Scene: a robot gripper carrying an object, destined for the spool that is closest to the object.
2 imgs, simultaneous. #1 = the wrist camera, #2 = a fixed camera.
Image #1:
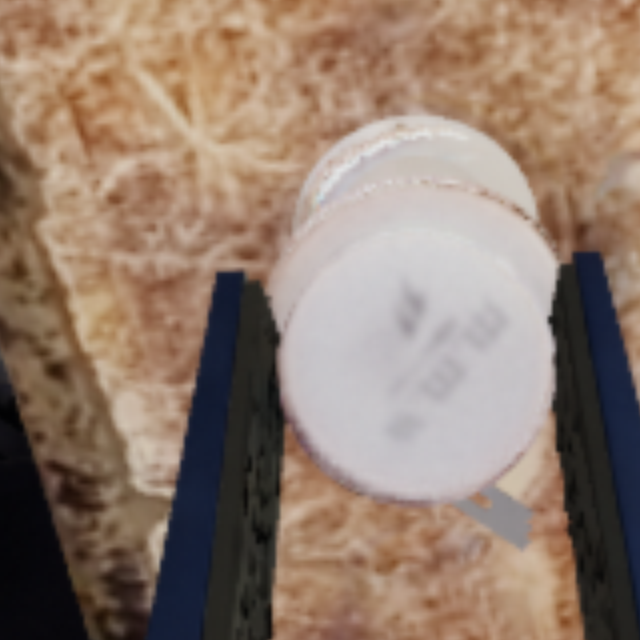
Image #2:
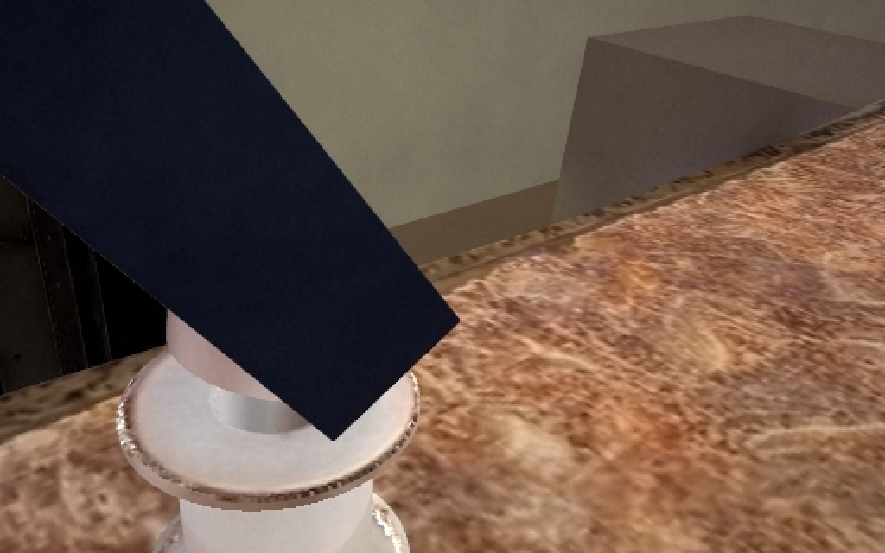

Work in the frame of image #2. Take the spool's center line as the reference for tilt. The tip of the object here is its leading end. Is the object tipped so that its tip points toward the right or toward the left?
Its tip points toward the left.
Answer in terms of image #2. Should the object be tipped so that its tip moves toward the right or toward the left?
Its tip should move toward the right.
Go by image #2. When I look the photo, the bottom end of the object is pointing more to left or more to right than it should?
left
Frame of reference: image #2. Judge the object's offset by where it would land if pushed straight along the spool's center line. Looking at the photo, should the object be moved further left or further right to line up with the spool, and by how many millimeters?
Further left, 2 mm
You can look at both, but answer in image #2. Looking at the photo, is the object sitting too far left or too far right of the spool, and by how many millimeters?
Too far right, 2 mm
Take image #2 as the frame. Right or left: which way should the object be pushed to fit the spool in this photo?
It should be pushed to the left.
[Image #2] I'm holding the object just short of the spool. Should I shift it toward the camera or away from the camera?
I should shift it toward the camera.
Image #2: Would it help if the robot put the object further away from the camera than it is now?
No
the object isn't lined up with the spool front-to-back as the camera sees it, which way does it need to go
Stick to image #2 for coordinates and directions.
forward, toward the camera
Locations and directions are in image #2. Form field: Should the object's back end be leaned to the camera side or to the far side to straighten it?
The back end should be leaned 4.5° to the camera side.
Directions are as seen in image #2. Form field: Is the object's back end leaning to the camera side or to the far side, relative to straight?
The back end leans 4.5° to the far side.
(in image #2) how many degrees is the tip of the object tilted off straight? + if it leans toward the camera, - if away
+4.5°
